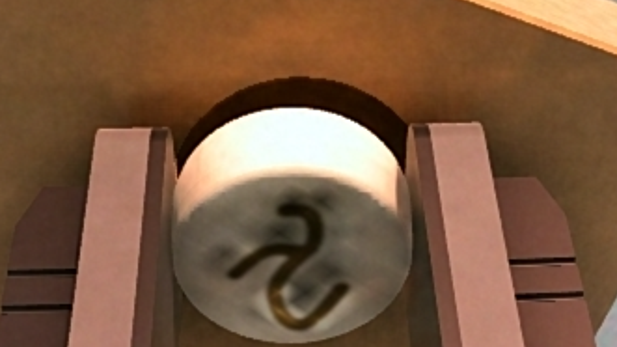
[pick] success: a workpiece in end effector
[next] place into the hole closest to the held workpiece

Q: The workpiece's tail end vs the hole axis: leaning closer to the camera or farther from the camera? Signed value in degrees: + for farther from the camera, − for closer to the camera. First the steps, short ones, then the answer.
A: Leading end at (291, 195)
10 mm back along its center line: (292, 262)
If it were straight, that would be at (290, 247)
The difference has a component of 16.0 px farther from the camera
At about 8.91 px/mm, that's 16.0 / 8.91 = 1.8 mm
Its tail end leans asin(1.8 / 10) = 10° that way, so its leading end points closer to the camera
Answer: 10

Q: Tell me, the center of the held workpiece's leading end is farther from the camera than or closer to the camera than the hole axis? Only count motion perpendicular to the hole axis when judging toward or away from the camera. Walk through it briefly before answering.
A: Leading end at (291, 195), hole at (301, 195)
Gap along the axis ≈ 2.8 mm
Pushed straight in, it lands at (291, 182)
Its miss has a component of 12.4 px closer to the camera
Scale that way ≈ 8.45 px/mm
Offset = 12.4 / 8.45 = 1.5 mm
Answer: Closer

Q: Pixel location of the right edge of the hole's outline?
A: (430, 197)

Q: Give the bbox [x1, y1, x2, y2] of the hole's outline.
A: [171, 77, 430, 303]

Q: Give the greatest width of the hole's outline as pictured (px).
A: 259 px

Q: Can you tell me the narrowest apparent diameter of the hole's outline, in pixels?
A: 226 px

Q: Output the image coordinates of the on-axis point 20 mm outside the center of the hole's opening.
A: (300, 302)

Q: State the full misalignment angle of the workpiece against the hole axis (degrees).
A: 10°
